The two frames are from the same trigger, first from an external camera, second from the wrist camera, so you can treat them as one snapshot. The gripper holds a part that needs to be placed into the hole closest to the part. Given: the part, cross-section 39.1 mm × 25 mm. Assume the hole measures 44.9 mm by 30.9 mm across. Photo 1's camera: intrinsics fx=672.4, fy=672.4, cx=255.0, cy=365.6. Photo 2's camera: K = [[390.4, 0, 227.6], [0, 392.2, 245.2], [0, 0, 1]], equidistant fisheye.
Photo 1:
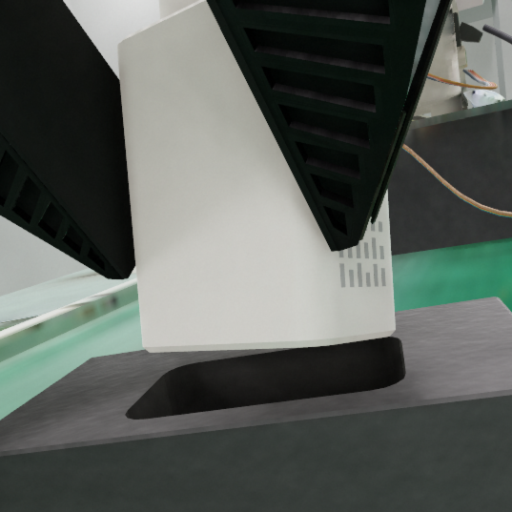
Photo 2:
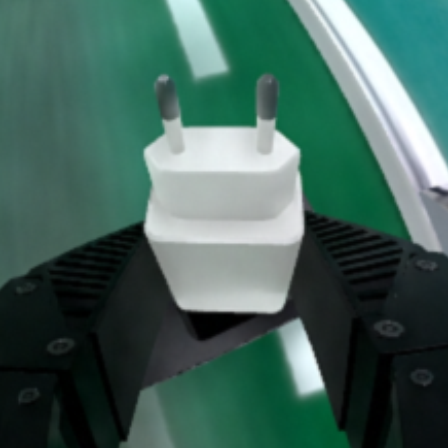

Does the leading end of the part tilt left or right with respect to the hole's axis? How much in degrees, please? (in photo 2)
1° right
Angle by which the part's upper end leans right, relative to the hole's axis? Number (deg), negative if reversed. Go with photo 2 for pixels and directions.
-1
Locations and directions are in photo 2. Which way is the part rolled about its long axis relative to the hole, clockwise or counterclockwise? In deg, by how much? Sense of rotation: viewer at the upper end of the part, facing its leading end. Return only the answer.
28° clockwise
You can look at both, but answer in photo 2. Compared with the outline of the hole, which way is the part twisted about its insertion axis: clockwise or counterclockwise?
It's twisted clockwise.
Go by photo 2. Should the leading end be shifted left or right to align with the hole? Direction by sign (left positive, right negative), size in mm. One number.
0
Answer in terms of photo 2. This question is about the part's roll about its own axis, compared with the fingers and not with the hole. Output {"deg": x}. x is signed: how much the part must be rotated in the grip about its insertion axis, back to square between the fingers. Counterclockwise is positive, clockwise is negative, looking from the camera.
{"deg": 5}
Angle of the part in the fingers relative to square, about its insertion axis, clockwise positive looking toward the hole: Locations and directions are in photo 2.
+5°
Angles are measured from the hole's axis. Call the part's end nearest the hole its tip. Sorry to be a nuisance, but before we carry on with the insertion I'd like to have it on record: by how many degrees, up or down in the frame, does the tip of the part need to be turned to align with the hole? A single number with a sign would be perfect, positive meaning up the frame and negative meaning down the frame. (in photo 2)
+12°
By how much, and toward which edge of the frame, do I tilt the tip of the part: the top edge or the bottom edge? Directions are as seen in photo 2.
12° toward the top edge
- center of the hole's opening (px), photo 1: [269, 374]
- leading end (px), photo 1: [265, 345]
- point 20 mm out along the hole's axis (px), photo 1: [247, 258]
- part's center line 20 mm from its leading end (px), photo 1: [257, 225]
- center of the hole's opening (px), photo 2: [230, 283]
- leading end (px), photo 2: [231, 280]
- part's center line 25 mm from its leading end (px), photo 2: [228, 248]
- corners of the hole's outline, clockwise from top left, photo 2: [161, 272], [265, 223], [301, 293], [194, 345]
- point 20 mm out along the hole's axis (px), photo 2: [229, 272]
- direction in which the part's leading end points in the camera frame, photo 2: [0.04, 0.47, 0.88]
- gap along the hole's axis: 5 mm
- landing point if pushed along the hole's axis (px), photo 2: [231, 282]
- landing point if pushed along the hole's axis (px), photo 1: [271, 374]
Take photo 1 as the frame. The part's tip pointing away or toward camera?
toward
